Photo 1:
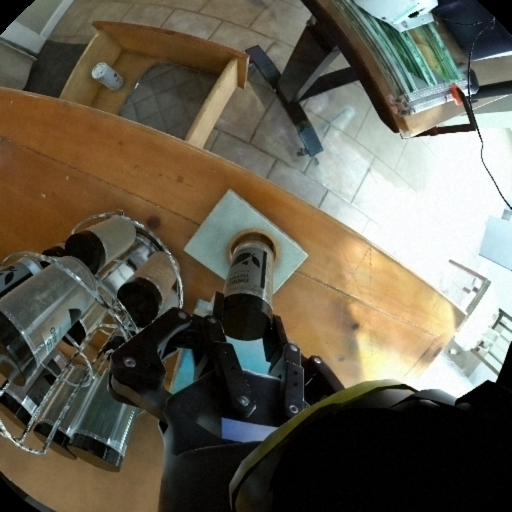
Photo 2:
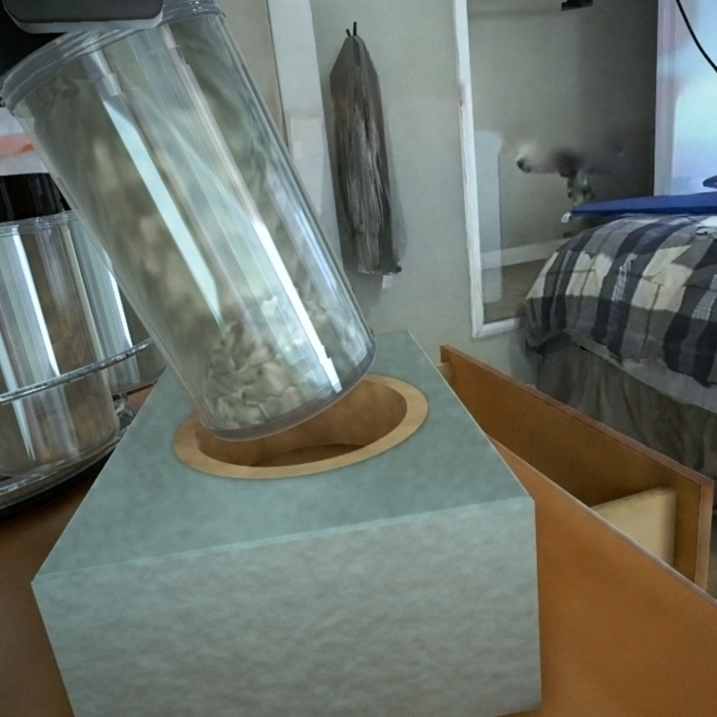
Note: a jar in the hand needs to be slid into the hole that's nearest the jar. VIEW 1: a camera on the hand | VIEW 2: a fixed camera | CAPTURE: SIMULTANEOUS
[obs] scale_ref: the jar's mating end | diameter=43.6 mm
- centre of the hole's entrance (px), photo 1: (253, 254)
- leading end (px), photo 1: (253, 257)
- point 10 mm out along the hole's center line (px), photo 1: (253, 257)
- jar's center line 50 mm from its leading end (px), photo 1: (248, 289)
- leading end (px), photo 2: (294, 388)
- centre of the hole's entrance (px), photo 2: (301, 415)
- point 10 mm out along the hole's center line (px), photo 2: (295, 375)
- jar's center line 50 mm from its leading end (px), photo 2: (184, 183)
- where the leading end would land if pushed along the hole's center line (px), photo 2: (299, 416)
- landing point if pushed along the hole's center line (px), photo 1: (252, 254)
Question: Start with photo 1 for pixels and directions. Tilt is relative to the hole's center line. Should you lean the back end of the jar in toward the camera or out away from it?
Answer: toward
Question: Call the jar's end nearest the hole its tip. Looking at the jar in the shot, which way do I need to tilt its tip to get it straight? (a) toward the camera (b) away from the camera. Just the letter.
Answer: b
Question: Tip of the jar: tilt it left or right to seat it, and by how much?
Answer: Left by 12°
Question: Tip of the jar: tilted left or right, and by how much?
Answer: Right by 12°
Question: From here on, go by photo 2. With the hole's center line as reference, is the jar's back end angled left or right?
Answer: left
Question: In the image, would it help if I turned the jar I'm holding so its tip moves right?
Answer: No
